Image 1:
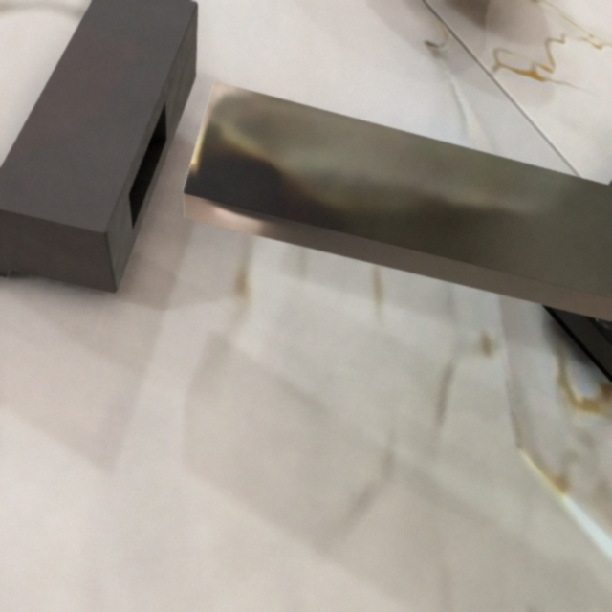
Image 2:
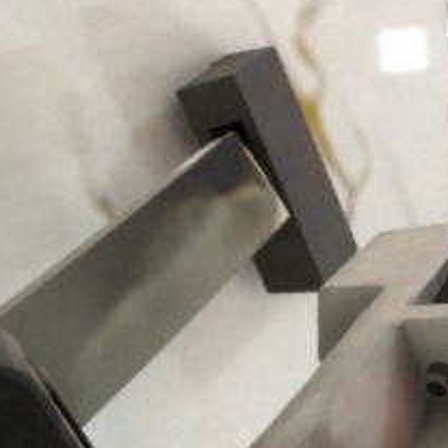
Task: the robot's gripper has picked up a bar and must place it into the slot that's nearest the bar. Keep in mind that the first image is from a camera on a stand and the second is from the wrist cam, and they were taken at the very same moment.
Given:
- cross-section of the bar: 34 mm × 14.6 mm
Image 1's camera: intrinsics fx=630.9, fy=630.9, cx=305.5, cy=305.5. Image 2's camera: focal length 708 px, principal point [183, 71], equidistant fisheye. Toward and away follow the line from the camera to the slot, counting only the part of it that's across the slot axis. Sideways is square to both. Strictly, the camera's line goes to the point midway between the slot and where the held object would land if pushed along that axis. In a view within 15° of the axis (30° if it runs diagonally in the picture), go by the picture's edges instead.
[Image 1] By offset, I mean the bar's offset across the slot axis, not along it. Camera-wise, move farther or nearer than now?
Farther
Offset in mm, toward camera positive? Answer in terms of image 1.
9.9 mm
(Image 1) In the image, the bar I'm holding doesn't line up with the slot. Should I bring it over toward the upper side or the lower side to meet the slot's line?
lower
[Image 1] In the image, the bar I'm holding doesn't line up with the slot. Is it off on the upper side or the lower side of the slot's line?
upper
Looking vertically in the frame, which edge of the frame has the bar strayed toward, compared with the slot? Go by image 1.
The top edge
